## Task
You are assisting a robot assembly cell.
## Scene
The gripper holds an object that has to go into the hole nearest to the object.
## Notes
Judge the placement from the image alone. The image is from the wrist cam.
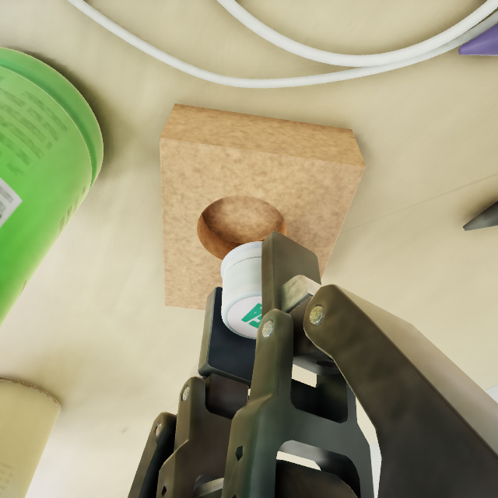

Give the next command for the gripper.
Shift the object 8.7 mm left and 6.5 mm to the near side. Then guide it straight in.
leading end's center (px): (261, 270)
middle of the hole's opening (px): (241, 232)
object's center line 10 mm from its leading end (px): (261, 289)
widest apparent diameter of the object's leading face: 81 px
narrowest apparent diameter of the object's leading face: 55 px
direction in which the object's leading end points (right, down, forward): [0.01, -0.69, 0.73]
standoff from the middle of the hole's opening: 16.0 mm
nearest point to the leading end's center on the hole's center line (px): (240, 258)
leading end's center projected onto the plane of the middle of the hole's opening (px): (261, 244)
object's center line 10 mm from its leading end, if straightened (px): (260, 289)
